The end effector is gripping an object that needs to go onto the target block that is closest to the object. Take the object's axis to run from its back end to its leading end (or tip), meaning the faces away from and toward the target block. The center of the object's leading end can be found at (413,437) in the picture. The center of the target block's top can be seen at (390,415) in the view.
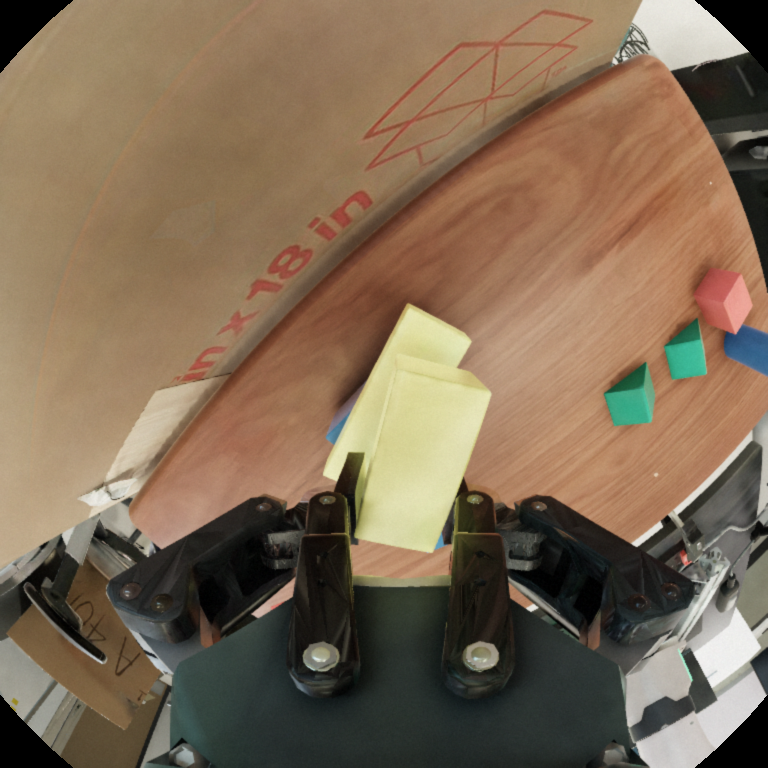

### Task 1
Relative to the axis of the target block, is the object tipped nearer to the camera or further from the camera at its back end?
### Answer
nearer
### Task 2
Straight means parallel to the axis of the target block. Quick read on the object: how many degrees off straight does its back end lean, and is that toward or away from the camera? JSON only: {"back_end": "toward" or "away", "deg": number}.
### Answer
{"back_end": "toward", "deg": 8}
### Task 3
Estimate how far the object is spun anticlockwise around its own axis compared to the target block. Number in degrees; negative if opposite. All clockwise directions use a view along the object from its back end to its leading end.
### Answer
13
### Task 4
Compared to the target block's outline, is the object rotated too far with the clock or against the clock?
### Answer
against
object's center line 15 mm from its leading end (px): (415,454)
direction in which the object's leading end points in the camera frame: [0.04, -0.23, 0.97]
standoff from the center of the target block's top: 20.1 mm
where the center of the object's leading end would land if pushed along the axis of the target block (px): (411,414)
